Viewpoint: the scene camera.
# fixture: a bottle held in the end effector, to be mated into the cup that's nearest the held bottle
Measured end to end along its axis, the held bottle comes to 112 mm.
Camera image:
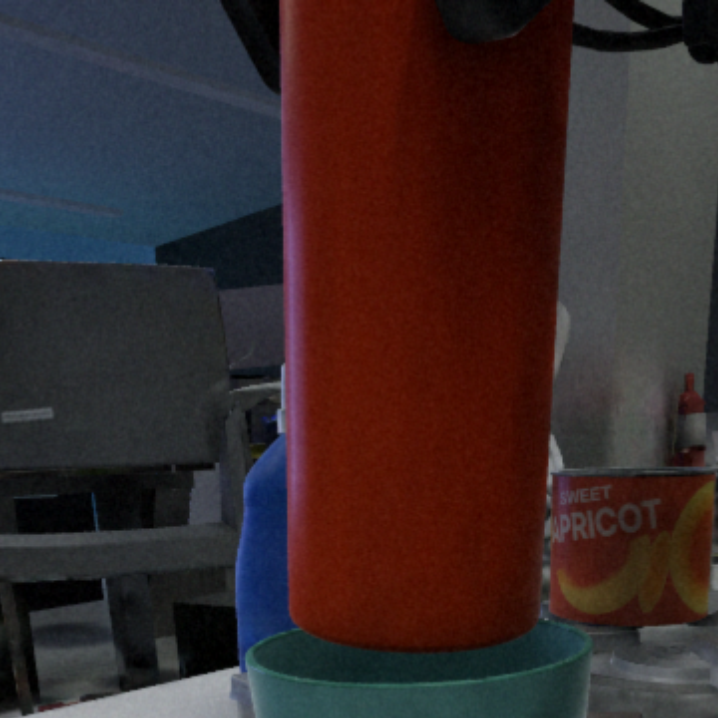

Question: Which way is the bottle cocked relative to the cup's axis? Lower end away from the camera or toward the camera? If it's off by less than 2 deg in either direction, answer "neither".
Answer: Away
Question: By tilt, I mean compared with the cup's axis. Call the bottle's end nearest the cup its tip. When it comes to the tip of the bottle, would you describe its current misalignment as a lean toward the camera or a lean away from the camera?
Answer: Away
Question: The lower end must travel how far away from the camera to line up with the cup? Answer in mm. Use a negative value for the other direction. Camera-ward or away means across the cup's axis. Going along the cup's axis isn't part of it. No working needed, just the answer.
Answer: 0.2
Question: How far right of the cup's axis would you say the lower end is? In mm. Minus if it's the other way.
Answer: -0.4
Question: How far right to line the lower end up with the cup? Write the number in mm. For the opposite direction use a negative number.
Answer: 0.4
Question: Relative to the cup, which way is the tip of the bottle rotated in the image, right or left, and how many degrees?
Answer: Left, 3 degrees
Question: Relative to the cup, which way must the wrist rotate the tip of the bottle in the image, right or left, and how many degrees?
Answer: Right, 3 degrees
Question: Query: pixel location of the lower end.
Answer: (413, 617)
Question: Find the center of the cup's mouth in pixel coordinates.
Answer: (418, 642)
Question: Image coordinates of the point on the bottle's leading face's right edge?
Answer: (538, 619)
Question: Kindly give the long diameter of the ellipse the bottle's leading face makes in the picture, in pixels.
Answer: 250
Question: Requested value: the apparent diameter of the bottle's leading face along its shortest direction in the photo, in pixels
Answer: 69
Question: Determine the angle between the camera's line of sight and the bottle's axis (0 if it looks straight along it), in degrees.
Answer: 74
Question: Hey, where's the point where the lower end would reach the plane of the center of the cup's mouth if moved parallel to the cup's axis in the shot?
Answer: (414, 642)
